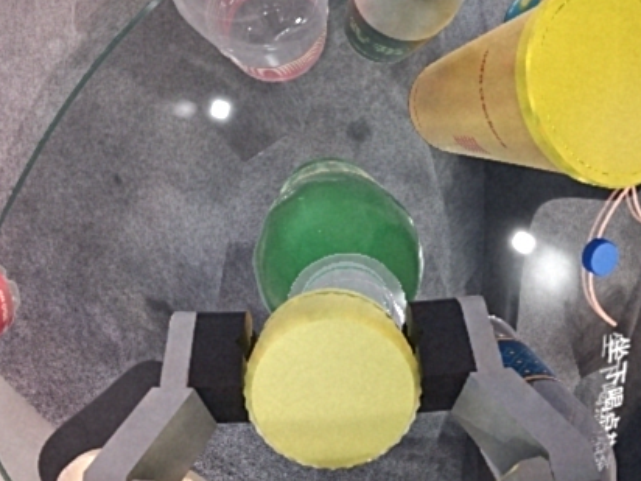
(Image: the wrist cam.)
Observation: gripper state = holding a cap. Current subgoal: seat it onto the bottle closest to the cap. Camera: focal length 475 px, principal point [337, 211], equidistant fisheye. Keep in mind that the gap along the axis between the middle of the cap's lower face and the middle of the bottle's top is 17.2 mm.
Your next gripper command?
Swing the cap's tail end 9.9 degrees away from the camera, pivoting on its leading end. Shift the cap 4.9 mm right and 3.2 mm away from the camera. Then slide it straight on.
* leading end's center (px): [330, 362]
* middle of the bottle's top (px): [350, 338]
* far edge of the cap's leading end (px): [339, 429]
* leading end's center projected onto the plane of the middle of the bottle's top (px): [328, 329]
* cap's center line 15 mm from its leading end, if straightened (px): [333, 401]
